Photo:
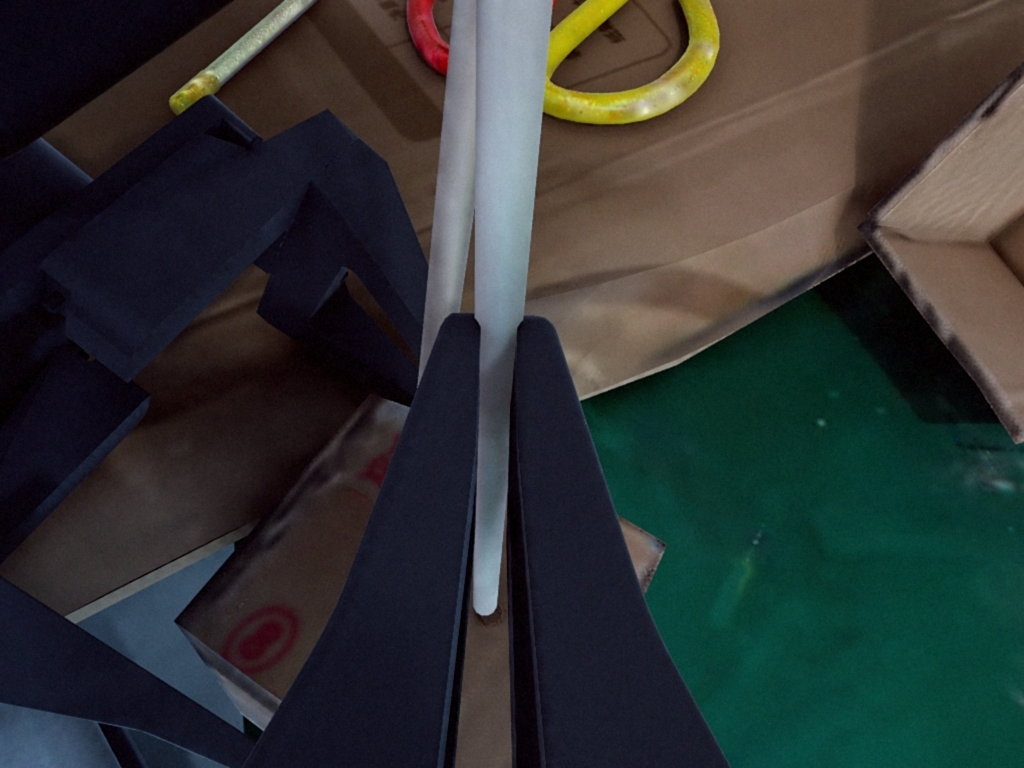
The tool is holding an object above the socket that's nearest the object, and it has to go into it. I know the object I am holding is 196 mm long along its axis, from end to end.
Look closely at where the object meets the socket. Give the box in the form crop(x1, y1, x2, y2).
crop(430, 540, 550, 660)
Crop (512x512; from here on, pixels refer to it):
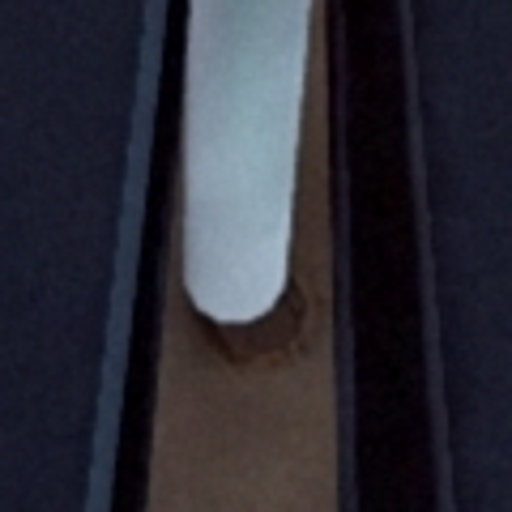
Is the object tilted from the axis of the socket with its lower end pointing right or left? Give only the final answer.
Right
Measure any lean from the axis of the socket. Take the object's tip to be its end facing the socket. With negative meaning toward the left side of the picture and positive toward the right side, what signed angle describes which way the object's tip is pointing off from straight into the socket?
+2.4°
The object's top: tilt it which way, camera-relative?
Away from the camera.
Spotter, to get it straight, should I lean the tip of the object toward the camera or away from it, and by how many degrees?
Toward the camera, 4.5°
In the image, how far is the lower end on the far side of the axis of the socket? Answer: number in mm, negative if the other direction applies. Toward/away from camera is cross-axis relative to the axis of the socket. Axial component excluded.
0
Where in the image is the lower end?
(234, 275)
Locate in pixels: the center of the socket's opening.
(259, 308)
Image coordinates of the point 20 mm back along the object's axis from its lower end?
(240, 154)
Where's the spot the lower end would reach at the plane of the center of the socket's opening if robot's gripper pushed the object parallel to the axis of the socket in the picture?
(227, 308)
